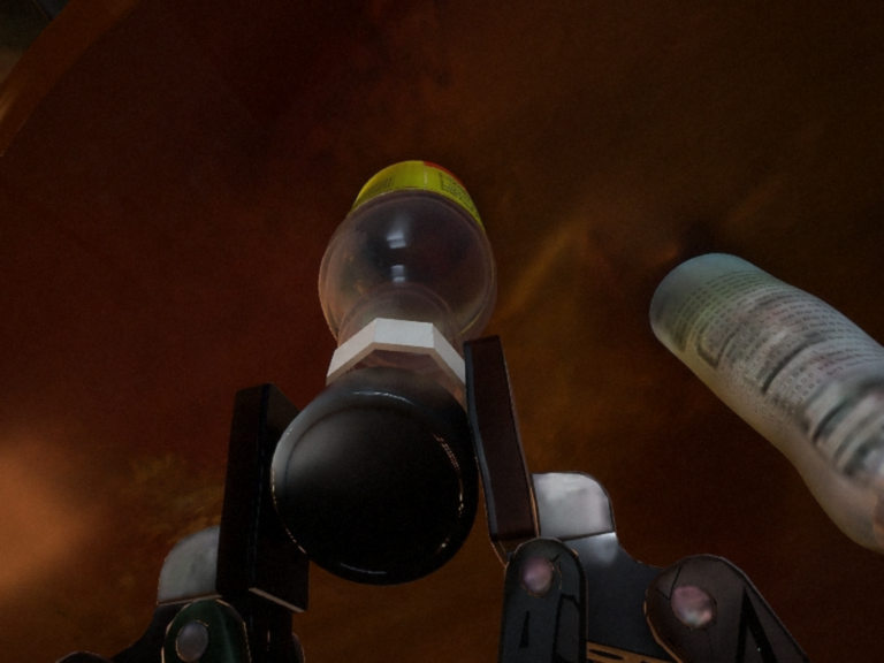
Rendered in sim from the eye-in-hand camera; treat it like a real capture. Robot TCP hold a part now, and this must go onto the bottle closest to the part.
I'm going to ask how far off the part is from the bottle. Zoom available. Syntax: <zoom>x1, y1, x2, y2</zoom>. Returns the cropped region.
<zoom>210, 240, 560, 590</zoom>
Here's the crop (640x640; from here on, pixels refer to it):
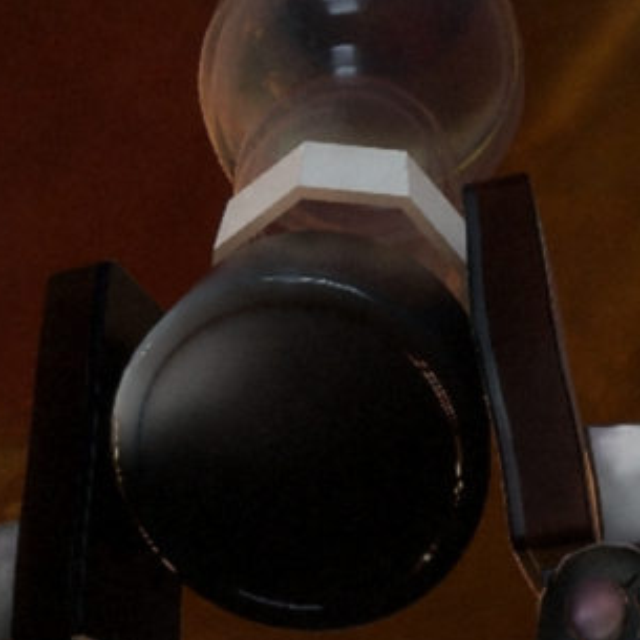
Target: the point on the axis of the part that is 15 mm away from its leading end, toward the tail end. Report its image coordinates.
(300, 449)
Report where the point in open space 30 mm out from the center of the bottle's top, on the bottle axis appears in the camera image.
(325, 478)
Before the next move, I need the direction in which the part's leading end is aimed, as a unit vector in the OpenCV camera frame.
[0.07, -0.20, 0.98]
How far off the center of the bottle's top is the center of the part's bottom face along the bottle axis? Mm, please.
4.7 mm
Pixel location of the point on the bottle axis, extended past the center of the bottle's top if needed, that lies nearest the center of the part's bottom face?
(337, 332)
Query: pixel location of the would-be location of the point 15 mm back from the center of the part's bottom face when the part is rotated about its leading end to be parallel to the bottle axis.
(317, 472)
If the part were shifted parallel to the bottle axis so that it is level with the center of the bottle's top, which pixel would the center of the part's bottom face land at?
(327, 365)
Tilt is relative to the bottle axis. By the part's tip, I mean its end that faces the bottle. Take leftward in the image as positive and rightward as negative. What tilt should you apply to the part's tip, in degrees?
7°
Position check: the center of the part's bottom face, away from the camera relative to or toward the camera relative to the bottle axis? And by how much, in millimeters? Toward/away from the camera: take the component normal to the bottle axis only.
away, 6.7 mm
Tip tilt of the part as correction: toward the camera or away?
As correction, the tip should be tilted 9° toward the camera.
